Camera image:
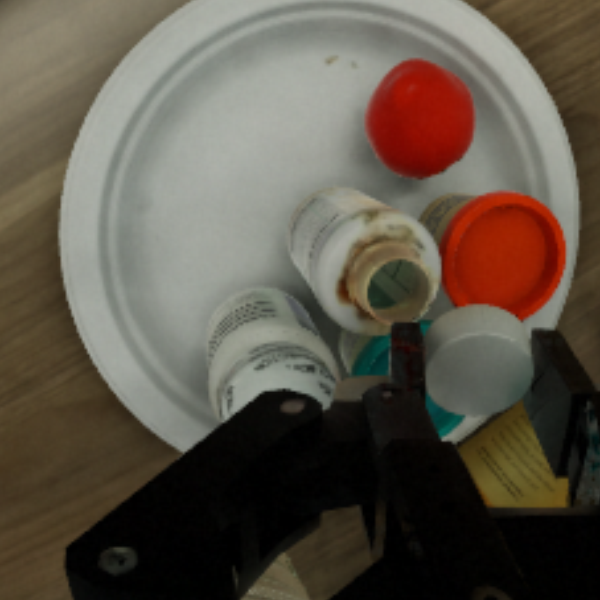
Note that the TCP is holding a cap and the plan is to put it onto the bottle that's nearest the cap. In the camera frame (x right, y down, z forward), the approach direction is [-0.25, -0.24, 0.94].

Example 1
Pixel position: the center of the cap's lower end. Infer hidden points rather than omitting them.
(474, 348)
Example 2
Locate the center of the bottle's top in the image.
(399, 291)
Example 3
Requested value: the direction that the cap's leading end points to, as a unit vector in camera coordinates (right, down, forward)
[0.02, -0.54, 0.84]
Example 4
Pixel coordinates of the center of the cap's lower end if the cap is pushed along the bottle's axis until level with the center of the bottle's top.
(428, 306)
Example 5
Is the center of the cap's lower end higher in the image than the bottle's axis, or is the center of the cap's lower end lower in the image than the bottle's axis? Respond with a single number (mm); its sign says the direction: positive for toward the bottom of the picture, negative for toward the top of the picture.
+5.4
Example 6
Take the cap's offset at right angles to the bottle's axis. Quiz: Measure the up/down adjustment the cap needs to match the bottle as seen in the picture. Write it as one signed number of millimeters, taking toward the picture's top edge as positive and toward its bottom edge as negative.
+5.4 mm
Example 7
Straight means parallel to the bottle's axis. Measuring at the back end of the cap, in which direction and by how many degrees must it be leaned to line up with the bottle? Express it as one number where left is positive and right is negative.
-15°
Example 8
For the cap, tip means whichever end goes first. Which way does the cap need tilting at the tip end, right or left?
Left
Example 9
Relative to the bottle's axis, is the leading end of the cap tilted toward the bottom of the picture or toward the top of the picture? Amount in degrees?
18° up
